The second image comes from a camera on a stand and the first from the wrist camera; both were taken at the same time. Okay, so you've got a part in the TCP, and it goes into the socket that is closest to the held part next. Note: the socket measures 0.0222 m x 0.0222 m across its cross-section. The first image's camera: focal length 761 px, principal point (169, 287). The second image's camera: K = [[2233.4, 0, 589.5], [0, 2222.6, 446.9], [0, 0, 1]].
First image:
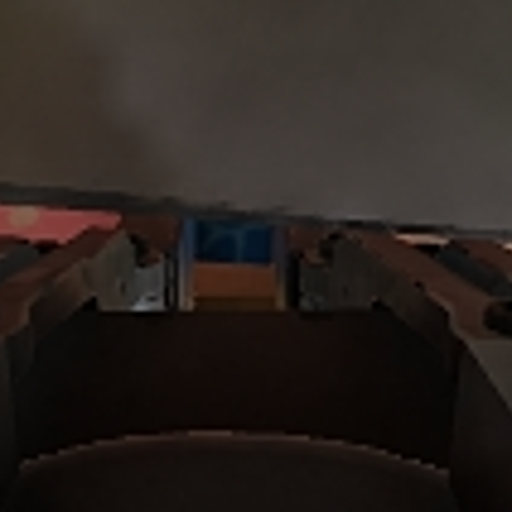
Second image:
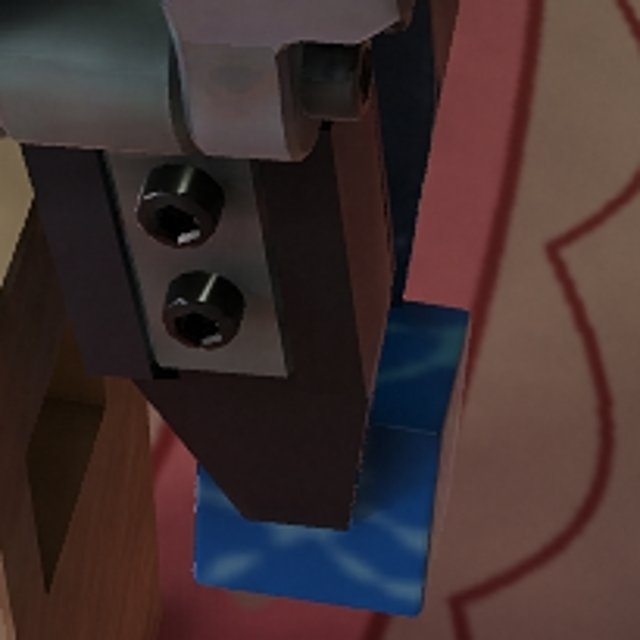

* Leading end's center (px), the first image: (240, 256)
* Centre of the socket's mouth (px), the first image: (237, 306)
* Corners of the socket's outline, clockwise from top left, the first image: (195, 295), (279, 295), (286, 317), (191, 317)
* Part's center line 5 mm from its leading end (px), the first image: (240, 236)
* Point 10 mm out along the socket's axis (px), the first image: (237, 267)
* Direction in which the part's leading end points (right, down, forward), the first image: [0.01, 0.97, 0.24]
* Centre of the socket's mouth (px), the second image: (68, 428)
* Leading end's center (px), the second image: (219, 427)
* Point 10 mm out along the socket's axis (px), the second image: (181, 446)
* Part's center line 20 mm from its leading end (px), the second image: (448, 462)
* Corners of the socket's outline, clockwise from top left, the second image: (91, 252), (106, 405), (46, 599), (24, 454)
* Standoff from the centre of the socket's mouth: 13.6 mm
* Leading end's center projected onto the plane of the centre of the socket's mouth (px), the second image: (64, 402)
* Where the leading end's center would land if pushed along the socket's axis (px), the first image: (239, 310)
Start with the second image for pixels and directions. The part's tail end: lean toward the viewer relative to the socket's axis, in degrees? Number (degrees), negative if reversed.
1.0
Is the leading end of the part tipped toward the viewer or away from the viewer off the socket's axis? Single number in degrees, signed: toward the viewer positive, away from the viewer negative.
-1.0
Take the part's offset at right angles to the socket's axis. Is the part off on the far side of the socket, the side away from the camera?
No
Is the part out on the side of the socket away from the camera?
No
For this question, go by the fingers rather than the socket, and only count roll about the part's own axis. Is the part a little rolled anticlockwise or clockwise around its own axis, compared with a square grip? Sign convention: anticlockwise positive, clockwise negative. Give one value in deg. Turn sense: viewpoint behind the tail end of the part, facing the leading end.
-17.1
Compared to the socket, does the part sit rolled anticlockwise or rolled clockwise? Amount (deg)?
Clockwise, 18.0 deg
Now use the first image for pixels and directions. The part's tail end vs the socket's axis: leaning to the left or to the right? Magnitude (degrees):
Right, 0.4 deg
